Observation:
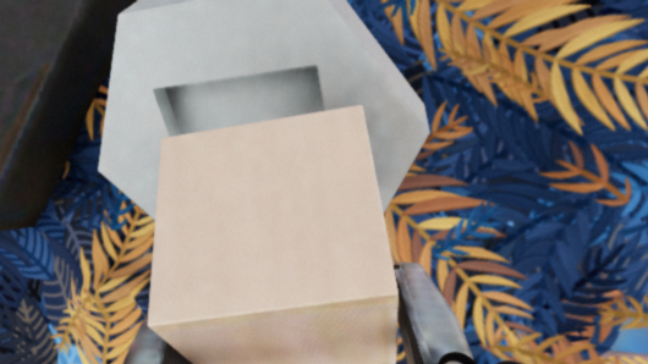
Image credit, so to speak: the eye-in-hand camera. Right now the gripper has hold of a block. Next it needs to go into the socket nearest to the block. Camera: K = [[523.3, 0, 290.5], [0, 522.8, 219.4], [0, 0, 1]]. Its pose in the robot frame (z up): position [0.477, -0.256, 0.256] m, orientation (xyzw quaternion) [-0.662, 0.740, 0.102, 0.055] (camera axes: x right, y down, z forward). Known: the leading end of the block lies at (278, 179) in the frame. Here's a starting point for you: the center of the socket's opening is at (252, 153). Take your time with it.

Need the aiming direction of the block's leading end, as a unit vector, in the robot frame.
[0.82, 0.10, -0.56]
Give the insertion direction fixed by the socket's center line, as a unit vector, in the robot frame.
[0.53, 0.00, -0.85]
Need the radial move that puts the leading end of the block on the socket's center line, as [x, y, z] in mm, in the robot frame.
[-1.8, 14.8, -1.1]
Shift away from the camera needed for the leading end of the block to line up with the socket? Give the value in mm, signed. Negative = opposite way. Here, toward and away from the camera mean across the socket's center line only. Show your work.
Leading end at (278, 179), socket at (252, 153)
Gap along the axis ≈ 25.7 mm
Pushed straight in, it lands at (288, 143)
Its miss has a component of 20.9 px closer to the camera
Scale that way ≈ 2.29 px/mm
Offset = 20.9 / 2.29 = 9.1 mm
Final answer: 9.1
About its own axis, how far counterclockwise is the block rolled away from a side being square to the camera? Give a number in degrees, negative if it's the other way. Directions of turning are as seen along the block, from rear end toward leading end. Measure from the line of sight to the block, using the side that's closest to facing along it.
8
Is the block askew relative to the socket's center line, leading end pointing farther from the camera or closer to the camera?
closer
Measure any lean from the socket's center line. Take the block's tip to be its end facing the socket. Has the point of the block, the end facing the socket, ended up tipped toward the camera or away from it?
Toward the camera
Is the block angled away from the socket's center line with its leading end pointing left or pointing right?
left
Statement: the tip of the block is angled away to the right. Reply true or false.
false
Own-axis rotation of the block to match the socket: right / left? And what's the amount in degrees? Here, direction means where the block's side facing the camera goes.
2° left
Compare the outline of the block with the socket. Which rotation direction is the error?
Clockwise
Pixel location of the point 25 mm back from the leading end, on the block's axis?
(283, 244)
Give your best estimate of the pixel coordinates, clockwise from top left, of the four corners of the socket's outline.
(152, 89), (316, 64), (341, 212), (200, 224)
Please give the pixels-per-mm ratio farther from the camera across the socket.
2.2
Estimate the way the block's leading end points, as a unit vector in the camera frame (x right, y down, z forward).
[-0.07, -0.85, 0.52]
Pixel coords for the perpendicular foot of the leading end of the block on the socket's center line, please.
(238, 190)
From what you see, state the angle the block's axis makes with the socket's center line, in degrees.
25
